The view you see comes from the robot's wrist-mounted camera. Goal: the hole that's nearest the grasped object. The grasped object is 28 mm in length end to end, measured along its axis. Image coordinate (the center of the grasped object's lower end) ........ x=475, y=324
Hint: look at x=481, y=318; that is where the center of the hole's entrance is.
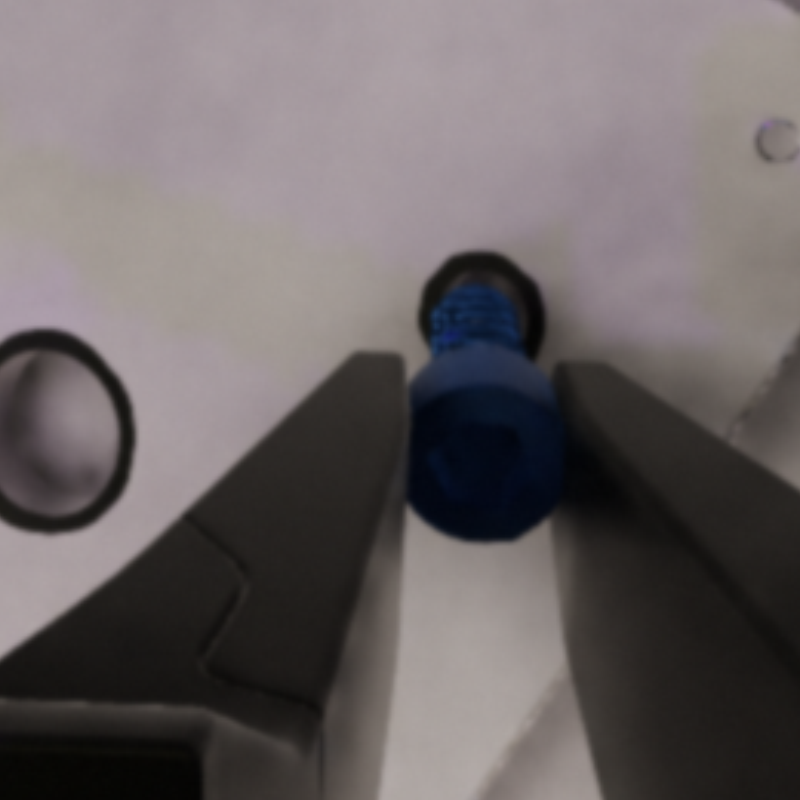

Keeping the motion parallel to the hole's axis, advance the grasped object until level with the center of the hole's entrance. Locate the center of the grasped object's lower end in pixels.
x=479, y=320

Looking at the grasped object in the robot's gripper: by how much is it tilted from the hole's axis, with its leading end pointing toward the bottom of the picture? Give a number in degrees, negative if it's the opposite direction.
-12

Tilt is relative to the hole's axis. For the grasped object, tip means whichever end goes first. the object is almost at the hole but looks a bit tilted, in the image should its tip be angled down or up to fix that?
its tip should be angled down.

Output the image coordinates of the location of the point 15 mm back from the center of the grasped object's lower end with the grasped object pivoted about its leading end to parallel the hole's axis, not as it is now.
x=435, y=353

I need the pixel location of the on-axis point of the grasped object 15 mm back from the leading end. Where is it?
x=479, y=392

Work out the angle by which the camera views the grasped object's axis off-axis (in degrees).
22

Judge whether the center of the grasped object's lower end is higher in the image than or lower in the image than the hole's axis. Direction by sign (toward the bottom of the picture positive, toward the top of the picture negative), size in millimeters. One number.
+0.2

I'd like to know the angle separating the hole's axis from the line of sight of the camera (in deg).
16

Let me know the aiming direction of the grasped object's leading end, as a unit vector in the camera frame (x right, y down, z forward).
[0.07, -0.20, 0.98]

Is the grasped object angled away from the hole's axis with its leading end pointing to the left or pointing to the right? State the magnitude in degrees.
14 deg left

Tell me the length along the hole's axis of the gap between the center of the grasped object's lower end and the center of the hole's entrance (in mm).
2.0
